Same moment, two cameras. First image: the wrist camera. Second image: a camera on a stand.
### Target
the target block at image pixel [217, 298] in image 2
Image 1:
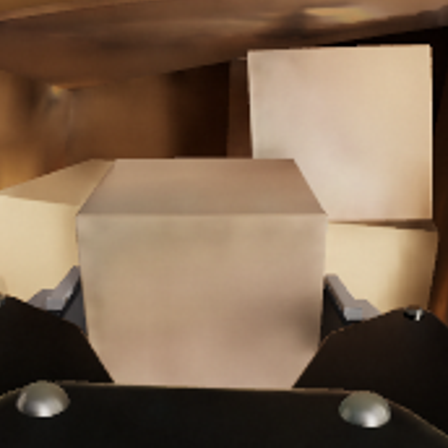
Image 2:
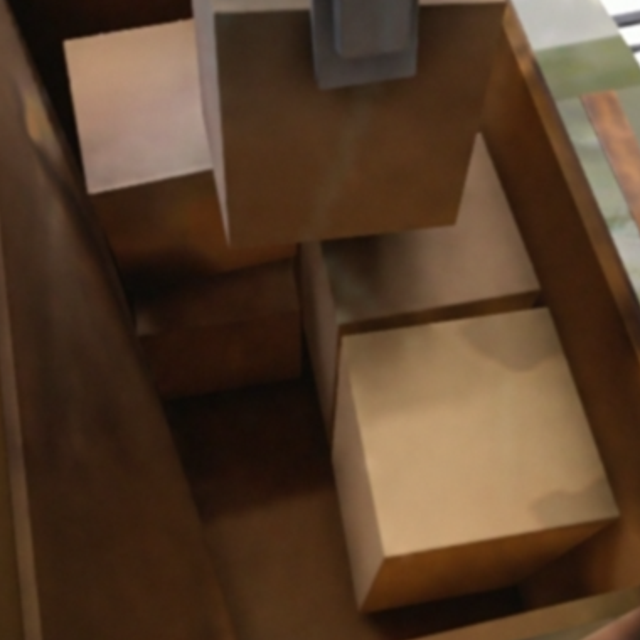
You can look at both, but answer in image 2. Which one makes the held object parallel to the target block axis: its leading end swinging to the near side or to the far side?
Far side
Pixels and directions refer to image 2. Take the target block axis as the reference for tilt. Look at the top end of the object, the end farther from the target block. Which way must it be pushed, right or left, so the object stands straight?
Left
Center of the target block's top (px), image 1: [250, 121]
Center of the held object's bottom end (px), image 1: [206, 239]
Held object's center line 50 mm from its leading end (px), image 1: [208, 315]
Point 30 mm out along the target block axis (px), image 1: [237, 128]
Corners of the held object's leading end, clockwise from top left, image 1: [116, 158], [296, 157], [288, 311], [124, 312]
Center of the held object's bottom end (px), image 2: [321, 167]
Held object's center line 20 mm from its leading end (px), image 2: [326, 100]
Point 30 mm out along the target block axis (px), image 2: [206, 250]
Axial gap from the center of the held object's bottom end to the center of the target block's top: 65.1 mm
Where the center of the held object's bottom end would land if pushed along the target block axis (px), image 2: [318, 288]
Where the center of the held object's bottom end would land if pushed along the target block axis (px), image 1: [241, 199]
